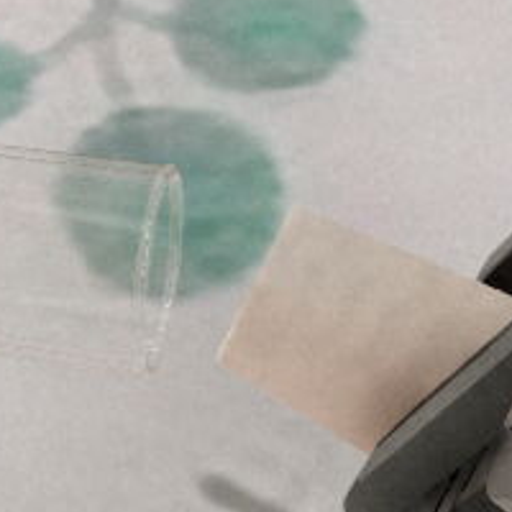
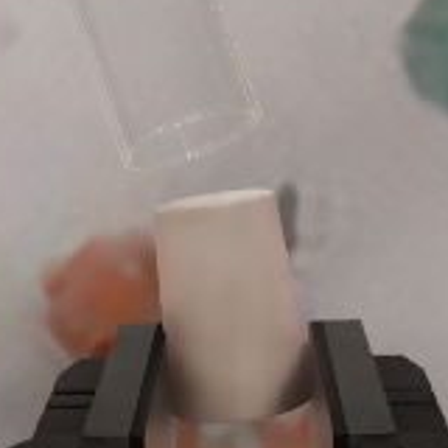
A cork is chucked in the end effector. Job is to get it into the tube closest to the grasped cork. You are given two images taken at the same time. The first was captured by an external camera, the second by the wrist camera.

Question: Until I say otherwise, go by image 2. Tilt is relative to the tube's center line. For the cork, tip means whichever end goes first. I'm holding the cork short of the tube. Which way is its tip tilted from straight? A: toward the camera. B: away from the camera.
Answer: A

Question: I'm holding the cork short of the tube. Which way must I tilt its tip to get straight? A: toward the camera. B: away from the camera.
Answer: B

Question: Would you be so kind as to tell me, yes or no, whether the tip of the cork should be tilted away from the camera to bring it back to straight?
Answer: Yes

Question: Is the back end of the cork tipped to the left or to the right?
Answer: left

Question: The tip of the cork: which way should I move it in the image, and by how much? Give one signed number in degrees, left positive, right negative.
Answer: 11°

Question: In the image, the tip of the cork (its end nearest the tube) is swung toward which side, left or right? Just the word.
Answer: right
